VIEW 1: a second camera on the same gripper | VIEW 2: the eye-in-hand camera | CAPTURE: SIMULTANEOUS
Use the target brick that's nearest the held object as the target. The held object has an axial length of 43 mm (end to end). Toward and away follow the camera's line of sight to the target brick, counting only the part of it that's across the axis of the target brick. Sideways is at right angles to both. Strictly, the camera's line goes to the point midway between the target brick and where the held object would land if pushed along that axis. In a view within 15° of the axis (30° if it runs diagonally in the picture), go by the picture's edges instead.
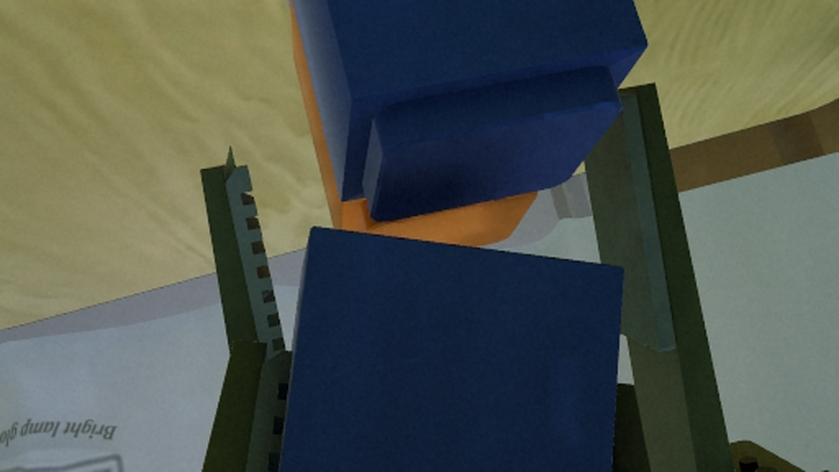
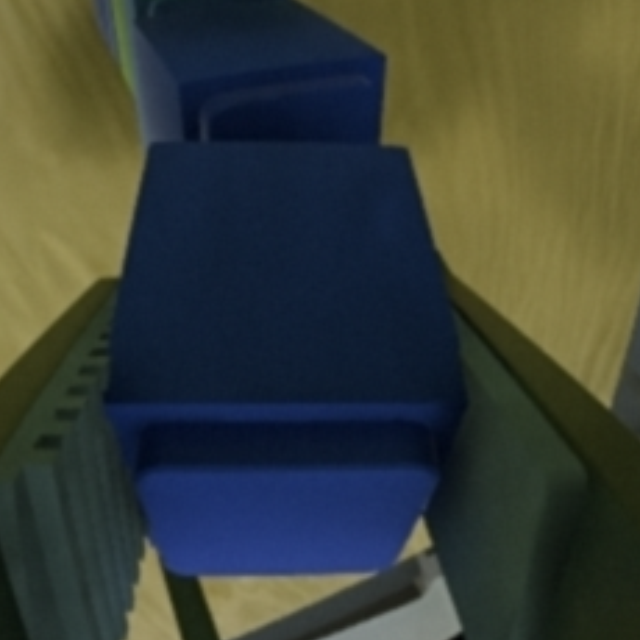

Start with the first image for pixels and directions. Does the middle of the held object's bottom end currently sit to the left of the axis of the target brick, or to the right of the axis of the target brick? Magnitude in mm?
left, 8.0 mm

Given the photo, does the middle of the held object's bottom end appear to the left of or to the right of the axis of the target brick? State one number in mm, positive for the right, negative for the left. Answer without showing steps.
-8.0

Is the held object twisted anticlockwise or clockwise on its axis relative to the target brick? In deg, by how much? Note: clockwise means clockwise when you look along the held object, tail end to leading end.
clockwise, 2 degrees

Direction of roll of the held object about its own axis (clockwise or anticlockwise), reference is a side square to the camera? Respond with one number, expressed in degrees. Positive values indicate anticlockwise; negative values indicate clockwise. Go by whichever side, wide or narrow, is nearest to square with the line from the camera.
-9

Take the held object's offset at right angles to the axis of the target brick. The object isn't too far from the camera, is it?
Yes, it is.

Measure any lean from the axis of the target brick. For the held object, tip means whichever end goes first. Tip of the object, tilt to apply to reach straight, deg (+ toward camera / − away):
-2°

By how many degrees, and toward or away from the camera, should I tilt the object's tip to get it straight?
2 degrees, away from the camera.

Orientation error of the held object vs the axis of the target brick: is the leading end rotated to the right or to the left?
right

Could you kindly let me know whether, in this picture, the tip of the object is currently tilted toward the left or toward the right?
The tip is tilted toward the right.
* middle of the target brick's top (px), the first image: (488,169)
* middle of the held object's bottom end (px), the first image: (443,267)
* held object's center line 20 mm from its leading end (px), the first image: (426,443)
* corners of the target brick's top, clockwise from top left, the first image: (384,147), (634,99), (567,186), (367,227)
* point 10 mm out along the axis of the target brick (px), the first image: (511,250)
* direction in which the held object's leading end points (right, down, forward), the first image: [0.10, -0.98, 0.18]
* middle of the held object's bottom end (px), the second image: (275,237)
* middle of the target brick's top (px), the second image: (299,175)
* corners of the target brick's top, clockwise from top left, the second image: (205,107), (387,81), (374,231), (218,267)
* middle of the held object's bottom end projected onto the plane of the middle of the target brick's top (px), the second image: (253,203)
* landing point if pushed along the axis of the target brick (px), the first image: (423,191)

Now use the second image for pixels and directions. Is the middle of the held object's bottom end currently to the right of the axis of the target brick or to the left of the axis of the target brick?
left
